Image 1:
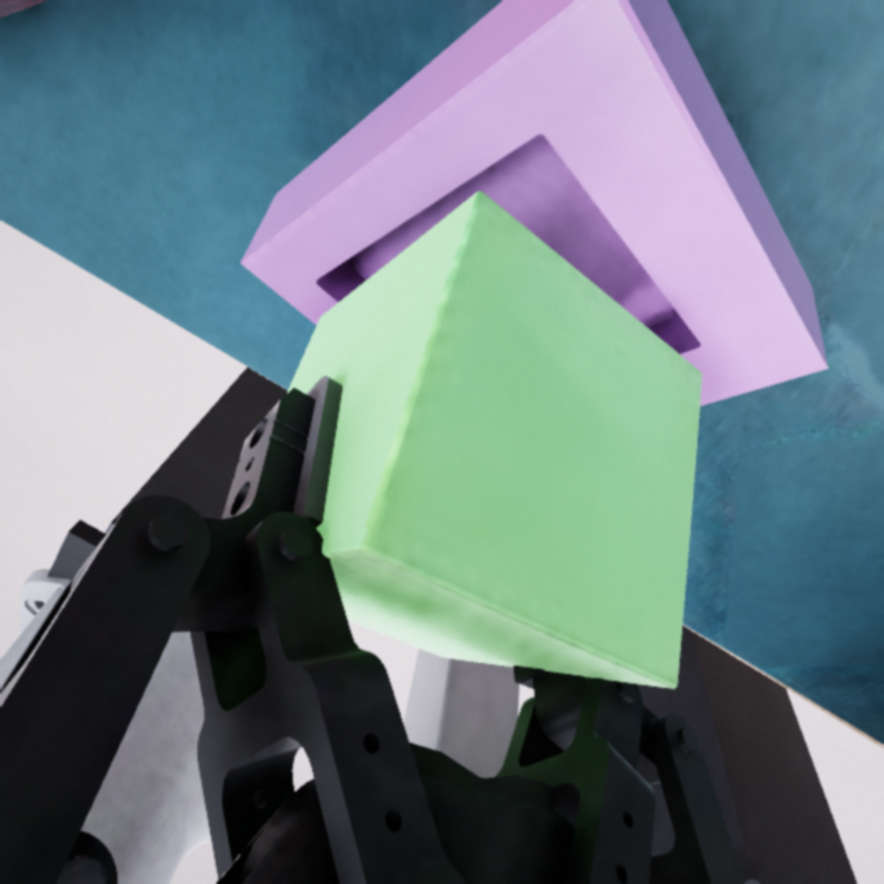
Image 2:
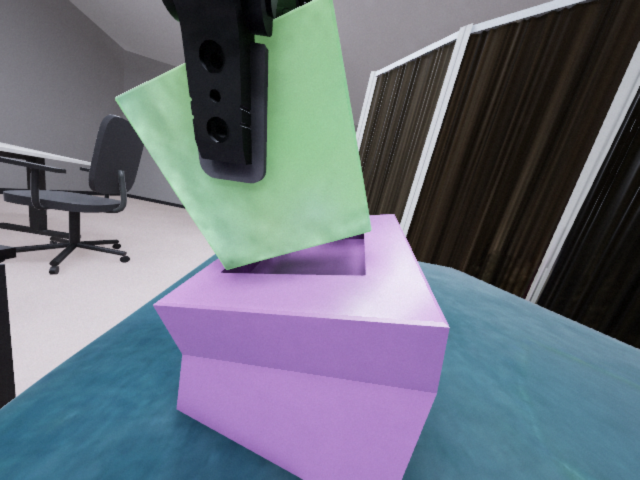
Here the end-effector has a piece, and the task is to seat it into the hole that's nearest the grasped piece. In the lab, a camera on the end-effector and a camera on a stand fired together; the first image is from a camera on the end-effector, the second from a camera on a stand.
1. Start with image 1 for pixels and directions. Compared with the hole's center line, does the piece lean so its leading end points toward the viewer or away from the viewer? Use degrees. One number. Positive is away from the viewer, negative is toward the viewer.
-8.7
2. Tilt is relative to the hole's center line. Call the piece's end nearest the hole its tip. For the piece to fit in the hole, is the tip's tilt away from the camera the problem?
No
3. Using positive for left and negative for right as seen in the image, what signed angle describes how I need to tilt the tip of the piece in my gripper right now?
5.5°
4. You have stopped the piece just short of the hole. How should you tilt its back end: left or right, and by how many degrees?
Right, 5.5°
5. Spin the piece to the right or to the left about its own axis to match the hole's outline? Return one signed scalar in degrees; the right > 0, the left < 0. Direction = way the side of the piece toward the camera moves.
10.1
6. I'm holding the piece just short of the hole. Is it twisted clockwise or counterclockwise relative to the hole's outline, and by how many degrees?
Counterclockwise, 10.1 degrees.
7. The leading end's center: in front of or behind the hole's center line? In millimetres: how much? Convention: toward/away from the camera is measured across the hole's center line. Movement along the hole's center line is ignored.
0.1 mm in front
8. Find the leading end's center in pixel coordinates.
(497, 341)
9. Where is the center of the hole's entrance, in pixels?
(504, 313)
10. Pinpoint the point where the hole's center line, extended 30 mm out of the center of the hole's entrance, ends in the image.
(488, 405)
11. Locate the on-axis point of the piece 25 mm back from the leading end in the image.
(471, 429)
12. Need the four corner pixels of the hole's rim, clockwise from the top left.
(314, 281), (546, 127), (701, 346), (480, 424)
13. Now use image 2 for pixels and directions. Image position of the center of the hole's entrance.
(305, 242)
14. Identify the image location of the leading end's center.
(302, 226)
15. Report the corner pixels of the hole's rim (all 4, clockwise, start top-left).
(217, 273), (276, 225), (365, 221), (365, 275)
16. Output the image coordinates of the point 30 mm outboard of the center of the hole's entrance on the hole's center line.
(297, 193)
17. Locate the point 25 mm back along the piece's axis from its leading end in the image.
(287, 185)
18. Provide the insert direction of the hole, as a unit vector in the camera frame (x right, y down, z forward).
[0.12, 0.91, 0.39]
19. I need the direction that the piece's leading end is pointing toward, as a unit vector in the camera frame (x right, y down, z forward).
[0.30, 0.88, 0.38]
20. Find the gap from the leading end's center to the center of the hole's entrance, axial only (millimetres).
10.1
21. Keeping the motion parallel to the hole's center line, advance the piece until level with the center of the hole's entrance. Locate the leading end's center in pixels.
(305, 241)
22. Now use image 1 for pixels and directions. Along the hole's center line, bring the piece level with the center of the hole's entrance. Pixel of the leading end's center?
(502, 312)
